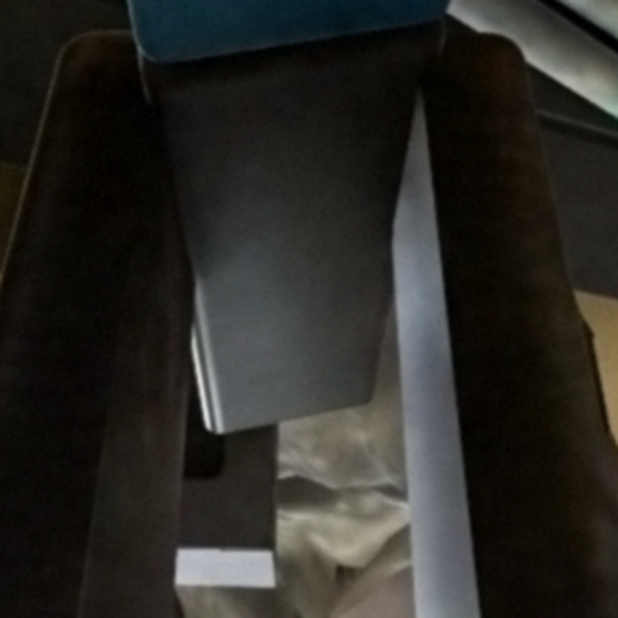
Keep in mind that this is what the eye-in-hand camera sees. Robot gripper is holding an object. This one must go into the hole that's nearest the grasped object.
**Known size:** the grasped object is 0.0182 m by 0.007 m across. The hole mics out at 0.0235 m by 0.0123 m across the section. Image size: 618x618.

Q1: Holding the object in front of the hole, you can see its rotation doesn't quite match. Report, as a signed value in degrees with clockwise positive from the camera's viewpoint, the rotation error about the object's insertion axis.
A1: -13 degrees
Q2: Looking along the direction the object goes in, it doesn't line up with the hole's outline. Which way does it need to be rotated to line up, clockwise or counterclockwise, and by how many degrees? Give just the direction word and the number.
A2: clockwise 13
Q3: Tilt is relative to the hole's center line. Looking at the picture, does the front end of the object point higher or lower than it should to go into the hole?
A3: lower
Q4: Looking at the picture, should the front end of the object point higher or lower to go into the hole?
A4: higher
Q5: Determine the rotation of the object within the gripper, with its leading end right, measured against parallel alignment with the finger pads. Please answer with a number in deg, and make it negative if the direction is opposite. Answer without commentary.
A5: -1
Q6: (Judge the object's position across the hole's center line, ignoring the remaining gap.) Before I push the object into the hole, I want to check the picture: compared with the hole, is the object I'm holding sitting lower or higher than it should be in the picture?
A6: lower
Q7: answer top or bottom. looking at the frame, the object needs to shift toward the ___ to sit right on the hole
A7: top
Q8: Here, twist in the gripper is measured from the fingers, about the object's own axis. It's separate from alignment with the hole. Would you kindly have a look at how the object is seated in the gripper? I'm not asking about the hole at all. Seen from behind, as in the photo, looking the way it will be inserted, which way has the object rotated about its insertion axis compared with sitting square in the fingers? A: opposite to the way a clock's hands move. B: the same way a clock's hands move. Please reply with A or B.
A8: A
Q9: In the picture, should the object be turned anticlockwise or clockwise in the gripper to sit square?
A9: clockwise
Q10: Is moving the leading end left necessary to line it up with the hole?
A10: Yes
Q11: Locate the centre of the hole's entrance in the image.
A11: x=140, y=429
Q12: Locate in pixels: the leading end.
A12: x=286, y=390
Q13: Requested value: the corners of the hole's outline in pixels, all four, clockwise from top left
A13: x=63, y=382, x=227, y=385, x=223, y=479, x=49, y=475
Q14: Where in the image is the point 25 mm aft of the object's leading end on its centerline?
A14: x=286, y=283
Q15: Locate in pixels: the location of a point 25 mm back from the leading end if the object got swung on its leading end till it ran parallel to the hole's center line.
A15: x=285, y=307
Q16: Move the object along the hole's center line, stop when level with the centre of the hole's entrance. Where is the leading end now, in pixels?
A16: x=287, y=462
